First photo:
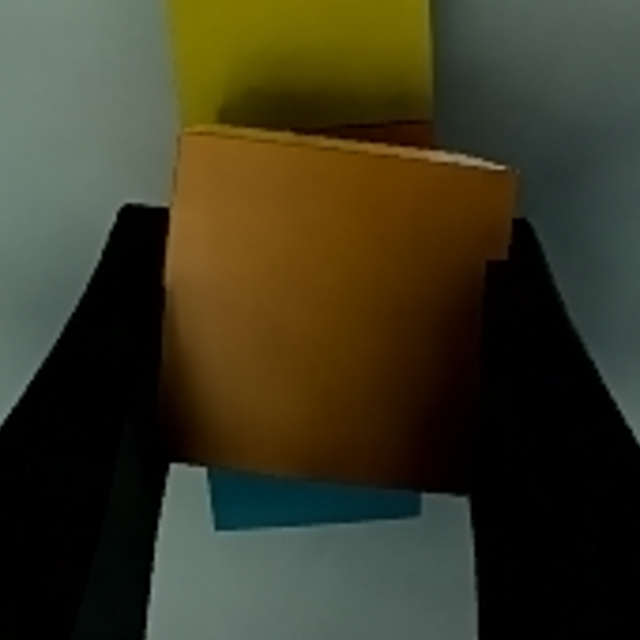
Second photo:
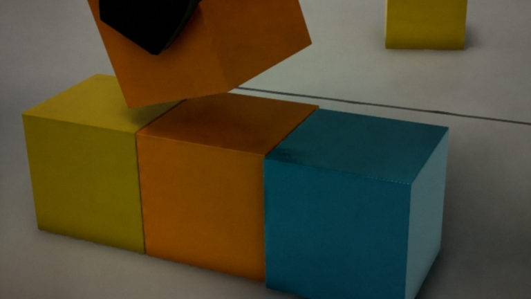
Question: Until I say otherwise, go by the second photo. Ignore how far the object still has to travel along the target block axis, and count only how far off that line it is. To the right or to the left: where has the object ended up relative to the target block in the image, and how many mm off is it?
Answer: To the left, 2.4 mm
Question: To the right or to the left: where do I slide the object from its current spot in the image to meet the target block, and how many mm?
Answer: To the right, 2.4 mm
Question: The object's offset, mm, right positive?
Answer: -2.4 mm
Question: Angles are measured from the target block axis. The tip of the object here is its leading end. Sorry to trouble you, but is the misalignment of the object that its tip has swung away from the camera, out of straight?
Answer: No
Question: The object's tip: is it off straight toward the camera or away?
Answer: Toward, by 9°.
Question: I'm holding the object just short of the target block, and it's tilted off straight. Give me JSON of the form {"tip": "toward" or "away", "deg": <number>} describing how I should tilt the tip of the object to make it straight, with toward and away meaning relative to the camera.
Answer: {"tip": "away", "deg": 9}
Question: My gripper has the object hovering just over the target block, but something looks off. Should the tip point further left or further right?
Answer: Further left.
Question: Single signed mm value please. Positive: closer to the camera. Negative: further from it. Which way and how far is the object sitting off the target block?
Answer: -1.0
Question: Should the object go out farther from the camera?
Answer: No
